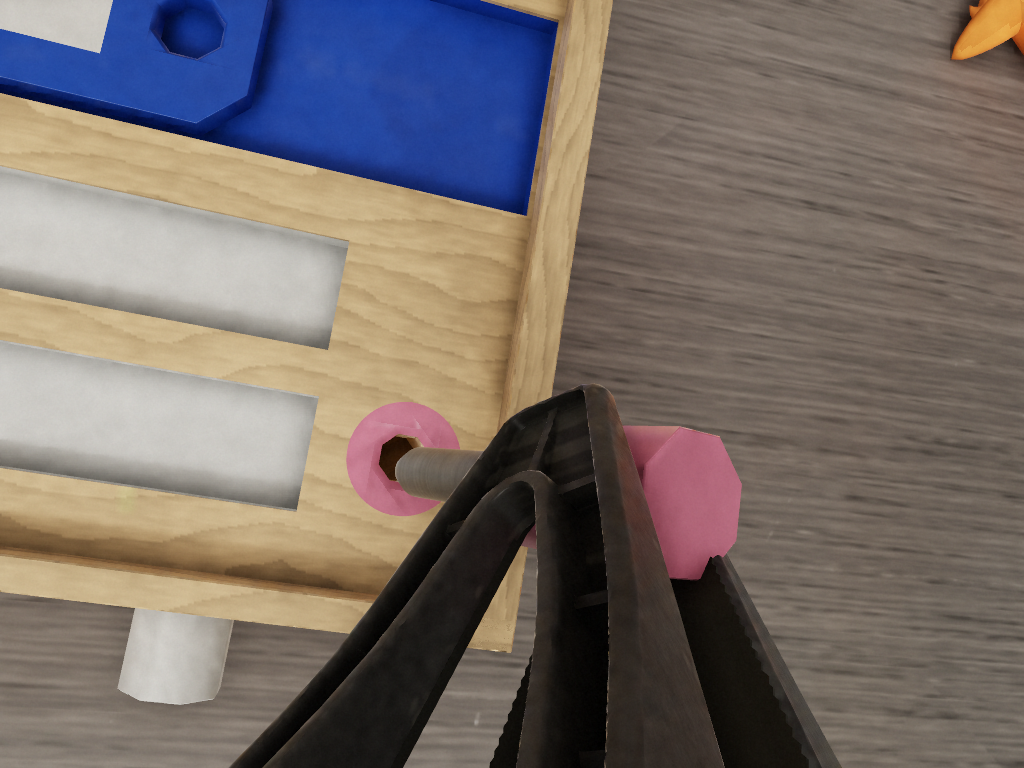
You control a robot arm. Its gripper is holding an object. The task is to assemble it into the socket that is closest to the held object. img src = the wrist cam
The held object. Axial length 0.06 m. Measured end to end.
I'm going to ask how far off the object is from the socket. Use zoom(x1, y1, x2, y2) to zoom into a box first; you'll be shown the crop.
zoom(340, 390, 490, 540)
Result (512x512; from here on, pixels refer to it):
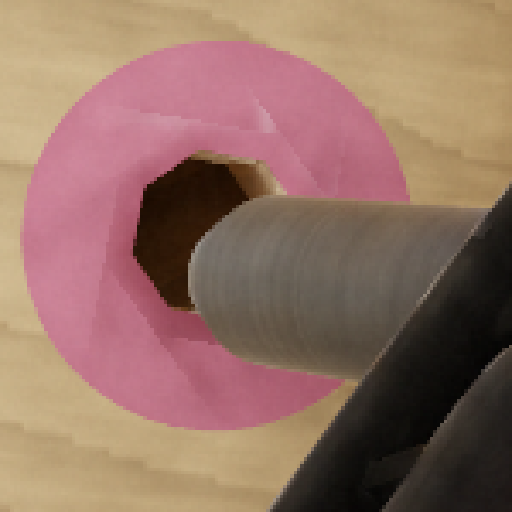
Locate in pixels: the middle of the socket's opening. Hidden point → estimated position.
[220, 234]
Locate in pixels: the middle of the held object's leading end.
[233, 275]
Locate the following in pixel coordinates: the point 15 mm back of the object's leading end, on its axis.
[400, 295]
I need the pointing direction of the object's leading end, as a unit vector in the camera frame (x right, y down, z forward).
[-0.59, 0.03, 0.81]
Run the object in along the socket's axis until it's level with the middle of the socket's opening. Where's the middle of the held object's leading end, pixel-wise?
[200, 268]
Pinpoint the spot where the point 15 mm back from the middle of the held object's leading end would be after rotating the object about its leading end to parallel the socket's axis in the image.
[262, 280]
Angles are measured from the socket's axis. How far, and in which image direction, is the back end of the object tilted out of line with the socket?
24° to the right
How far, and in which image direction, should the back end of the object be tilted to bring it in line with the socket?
24° to the left
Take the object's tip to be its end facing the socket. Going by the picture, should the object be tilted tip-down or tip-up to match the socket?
tip-down
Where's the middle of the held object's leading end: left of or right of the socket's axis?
left
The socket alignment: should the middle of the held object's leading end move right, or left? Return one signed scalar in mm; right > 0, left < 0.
1
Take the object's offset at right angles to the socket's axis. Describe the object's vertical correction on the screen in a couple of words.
Move it up
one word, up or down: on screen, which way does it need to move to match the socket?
up
